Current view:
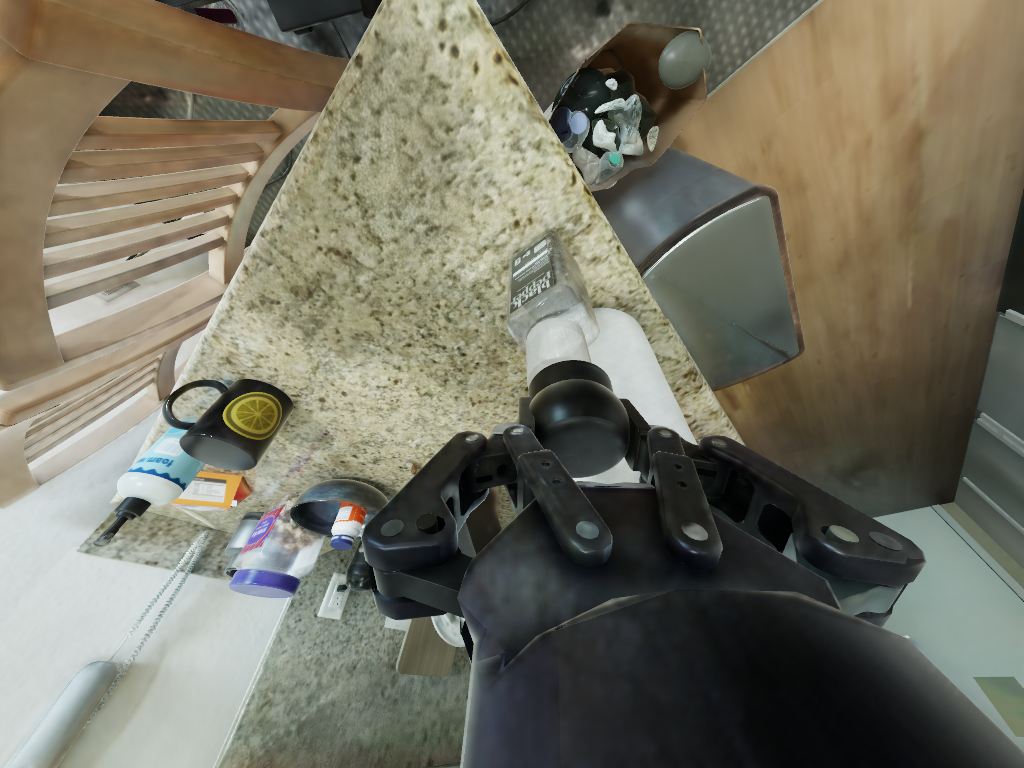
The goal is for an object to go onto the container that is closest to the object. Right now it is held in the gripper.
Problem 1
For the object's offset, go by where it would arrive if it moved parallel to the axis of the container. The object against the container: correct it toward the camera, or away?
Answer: away

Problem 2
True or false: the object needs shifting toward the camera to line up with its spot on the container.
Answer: False

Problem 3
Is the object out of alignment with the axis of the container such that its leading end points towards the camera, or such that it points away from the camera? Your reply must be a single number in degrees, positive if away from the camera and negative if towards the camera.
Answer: 4

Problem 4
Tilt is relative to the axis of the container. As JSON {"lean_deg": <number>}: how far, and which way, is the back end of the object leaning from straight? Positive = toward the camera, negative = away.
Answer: {"lean_deg": 4}

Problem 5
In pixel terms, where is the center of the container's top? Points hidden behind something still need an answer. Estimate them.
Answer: (560, 382)

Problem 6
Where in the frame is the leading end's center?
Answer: (569, 392)

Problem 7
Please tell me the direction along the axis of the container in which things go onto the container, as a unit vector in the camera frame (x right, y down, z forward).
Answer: [0.02, -0.70, 0.71]

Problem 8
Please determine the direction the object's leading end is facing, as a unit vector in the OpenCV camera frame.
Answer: [0.03, -0.65, 0.75]

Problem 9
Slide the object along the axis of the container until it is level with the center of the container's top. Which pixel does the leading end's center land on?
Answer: (566, 376)
